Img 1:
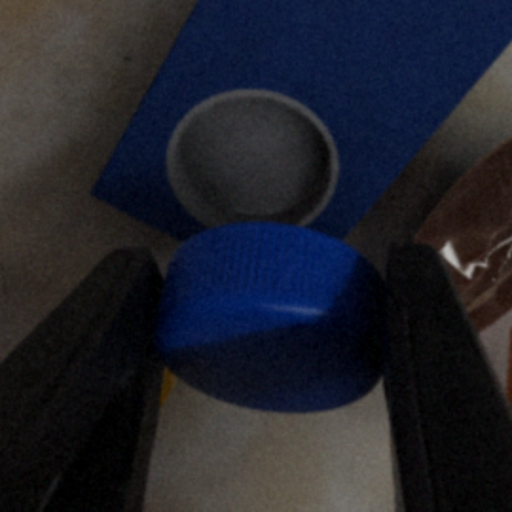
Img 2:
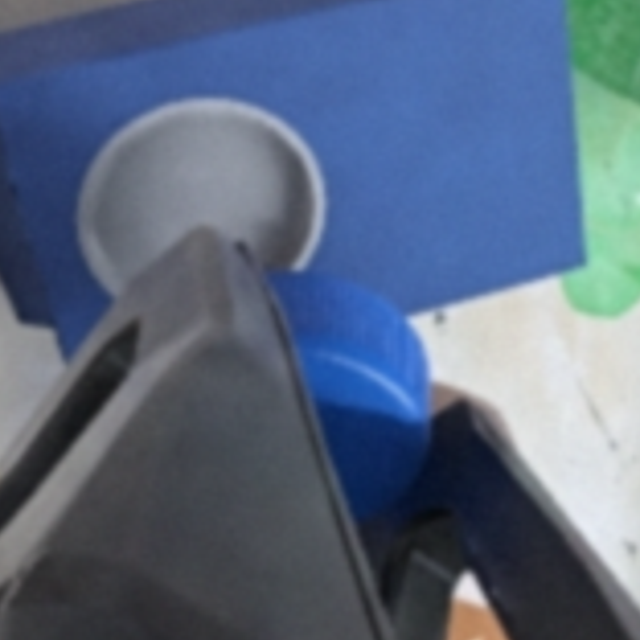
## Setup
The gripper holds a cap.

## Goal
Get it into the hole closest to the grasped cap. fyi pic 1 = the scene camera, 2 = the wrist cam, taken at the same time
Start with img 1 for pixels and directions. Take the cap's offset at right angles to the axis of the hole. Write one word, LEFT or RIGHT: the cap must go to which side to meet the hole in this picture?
LEFT
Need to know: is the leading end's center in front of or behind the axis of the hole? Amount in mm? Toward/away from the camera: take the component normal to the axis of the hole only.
in front, 1.9 mm
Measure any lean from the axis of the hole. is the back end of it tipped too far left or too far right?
left
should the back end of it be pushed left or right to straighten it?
right
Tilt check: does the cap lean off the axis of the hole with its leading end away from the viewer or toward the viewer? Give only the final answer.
toward
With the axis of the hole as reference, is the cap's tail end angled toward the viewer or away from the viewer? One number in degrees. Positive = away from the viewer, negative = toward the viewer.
17
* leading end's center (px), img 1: [274, 289]
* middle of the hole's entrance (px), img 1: [251, 169]
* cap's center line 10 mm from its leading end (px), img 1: [265, 359]
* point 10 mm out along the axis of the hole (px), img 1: [248, 197]
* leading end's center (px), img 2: [294, 377]
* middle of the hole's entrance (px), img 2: [202, 216]
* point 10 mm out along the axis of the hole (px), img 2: [214, 251]
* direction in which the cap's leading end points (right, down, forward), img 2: [0.01, -0.47, 0.88]
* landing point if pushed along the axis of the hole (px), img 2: [237, 233]
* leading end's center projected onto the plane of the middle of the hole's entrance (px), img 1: [279, 162]
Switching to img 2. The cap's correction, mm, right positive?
-3.7 mm
